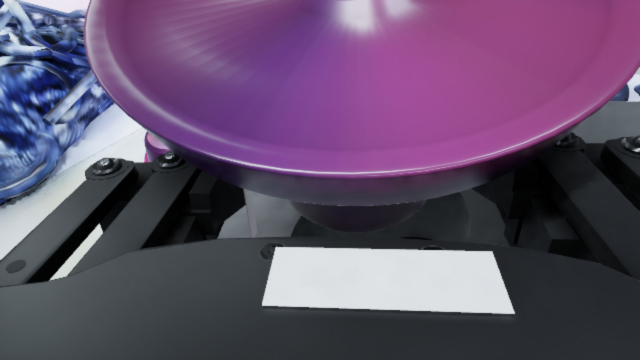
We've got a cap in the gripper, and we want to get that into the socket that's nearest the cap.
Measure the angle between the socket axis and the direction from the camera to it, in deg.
48.1
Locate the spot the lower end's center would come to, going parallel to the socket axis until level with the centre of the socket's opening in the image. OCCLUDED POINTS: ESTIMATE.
[376, 225]
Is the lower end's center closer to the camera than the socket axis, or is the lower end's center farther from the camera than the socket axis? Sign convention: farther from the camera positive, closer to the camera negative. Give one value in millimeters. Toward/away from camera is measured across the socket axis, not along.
0
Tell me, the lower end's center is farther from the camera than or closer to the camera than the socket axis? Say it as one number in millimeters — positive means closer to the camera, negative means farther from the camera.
0
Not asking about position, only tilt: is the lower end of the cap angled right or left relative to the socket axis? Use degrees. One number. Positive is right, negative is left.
-11.4
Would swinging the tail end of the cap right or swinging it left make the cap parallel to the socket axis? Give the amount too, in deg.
11.4 deg left
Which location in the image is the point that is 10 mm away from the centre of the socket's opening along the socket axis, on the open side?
[364, 197]
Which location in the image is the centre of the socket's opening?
[374, 227]
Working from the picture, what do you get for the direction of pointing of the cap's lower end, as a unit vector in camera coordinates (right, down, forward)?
[0.07, 0.61, 0.79]
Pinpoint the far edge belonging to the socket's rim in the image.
[357, 177]
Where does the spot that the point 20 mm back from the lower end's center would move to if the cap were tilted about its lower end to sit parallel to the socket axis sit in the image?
[330, 89]
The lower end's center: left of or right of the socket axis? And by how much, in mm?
1 mm right
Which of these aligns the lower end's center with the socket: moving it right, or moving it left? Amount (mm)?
1 mm left
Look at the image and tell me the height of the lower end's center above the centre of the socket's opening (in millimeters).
19
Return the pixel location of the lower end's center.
[356, 165]
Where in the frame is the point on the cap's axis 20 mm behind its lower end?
[355, 100]
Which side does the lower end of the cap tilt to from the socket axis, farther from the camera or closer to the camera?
farther
